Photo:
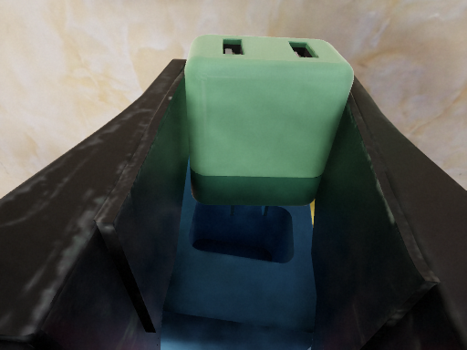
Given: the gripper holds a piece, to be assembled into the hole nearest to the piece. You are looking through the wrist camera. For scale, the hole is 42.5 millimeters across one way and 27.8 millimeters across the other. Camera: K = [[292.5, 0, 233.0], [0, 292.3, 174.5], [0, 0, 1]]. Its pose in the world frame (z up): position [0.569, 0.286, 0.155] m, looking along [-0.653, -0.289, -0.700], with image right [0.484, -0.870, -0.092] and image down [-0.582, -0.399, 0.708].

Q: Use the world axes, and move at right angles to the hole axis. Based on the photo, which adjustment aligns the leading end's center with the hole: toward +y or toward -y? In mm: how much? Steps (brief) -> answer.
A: Move to the right ≈ -0.1 mm, along [0.35, -0.92, 0.18]
Move away from the viewer ≈ -0.1 mm, along [0.06, -0.17, -0.98]
y: -0.1 × -0.92 + -0.1 × -0.17 = 0.1 mm
Answer: +y, 0.1 mm

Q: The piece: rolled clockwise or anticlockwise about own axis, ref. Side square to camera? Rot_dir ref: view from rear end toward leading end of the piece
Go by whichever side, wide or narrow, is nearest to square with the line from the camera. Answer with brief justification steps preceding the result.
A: Across its leading end, its midline runs from (229,212) to (265,212)
Square to the camera, that would run from (229,210) to (265,214)
So it's rolled about 9° anticlockwise
Answer: anticlockwise

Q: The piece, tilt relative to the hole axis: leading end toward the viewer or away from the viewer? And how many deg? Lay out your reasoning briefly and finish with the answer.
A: If it were straight, the piece would be seen about 38° from end-on
It's seen about 43° from end-on
Its rear end leans 43 - 38 = 5° away from the viewer, so its leading end points toward the viewer
Answer: toward, 5°

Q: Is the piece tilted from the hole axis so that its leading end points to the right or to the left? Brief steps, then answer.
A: Leading end at (247,212)
50 mm back along its center line: (262,91)
If it were straight, that would be at (281,102)
The difference has a component of 21.7 px to the left
At about 3.62 px/mm, that's 21.7 / 3.62 = 6.0 mm
Its rear end leans asin(6.0 / 50) = 7° that way, so its leading end points to the right
Answer: right

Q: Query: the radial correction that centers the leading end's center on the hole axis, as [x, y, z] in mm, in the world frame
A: [0.0, 0.1, 0.1]

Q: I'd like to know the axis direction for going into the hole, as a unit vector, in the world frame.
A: [-0.94, -0.35, 0.00]

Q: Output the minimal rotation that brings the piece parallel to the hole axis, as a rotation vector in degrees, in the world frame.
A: [2, -5, -6]

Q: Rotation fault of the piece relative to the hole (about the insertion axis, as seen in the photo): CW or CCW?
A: CCW

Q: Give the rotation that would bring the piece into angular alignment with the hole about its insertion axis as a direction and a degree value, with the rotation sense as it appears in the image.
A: clockwise 6 deg

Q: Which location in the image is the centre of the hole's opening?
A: (243,226)

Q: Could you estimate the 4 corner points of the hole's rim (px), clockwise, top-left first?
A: (198,193), (291,208), (294,265), (185,248)

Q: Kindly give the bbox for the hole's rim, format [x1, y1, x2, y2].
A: [185, 193, 294, 265]

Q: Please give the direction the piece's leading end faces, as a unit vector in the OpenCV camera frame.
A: [-0.05, 0.77, 0.64]

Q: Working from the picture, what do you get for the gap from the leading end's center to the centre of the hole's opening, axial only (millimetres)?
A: 9.8 mm

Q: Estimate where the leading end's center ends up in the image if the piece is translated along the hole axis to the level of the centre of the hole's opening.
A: (243,226)

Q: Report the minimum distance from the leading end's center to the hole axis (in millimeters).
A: 0.1 mm
